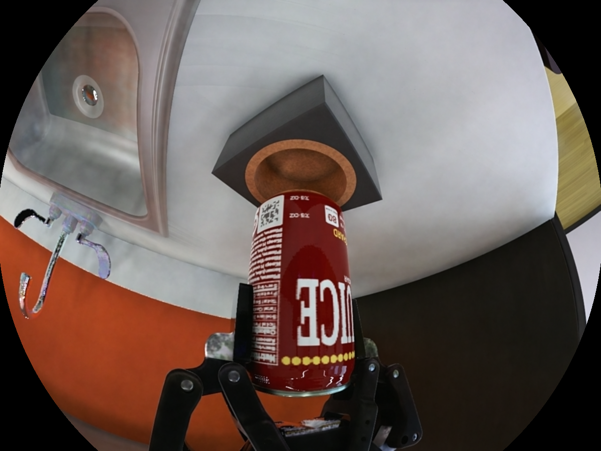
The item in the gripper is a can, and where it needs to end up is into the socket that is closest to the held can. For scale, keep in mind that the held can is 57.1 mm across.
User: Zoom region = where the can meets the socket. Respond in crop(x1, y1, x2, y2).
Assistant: crop(190, 100, 510, 420)
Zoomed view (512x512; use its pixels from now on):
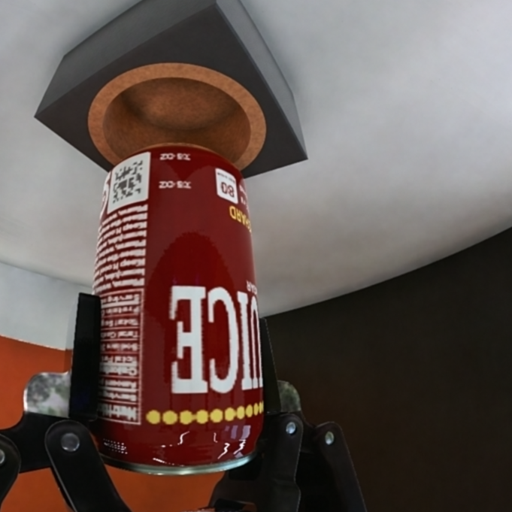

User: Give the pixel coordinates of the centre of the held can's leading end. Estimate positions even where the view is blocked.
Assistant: (174, 179)

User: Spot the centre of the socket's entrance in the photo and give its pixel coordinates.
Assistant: (176, 136)

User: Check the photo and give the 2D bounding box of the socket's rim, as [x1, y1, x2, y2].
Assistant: [102, 77, 250, 178]

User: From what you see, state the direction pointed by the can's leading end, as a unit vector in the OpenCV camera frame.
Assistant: [0.00, -0.86, 0.50]

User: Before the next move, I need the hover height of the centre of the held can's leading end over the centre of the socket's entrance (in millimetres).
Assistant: 8.4 mm

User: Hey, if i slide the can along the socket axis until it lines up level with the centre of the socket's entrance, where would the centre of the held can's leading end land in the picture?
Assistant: (176, 163)

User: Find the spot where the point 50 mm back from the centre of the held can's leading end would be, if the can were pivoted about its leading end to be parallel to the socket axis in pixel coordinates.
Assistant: (165, 298)

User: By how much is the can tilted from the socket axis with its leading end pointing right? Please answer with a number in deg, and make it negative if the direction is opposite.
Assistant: -4

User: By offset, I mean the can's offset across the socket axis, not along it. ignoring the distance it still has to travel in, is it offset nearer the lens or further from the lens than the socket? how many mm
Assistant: further from the lens, 17.3 mm

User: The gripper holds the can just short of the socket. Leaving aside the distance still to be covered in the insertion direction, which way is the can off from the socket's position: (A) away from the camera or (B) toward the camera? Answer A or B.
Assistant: A

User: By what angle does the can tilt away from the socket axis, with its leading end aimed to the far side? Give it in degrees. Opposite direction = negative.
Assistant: -1
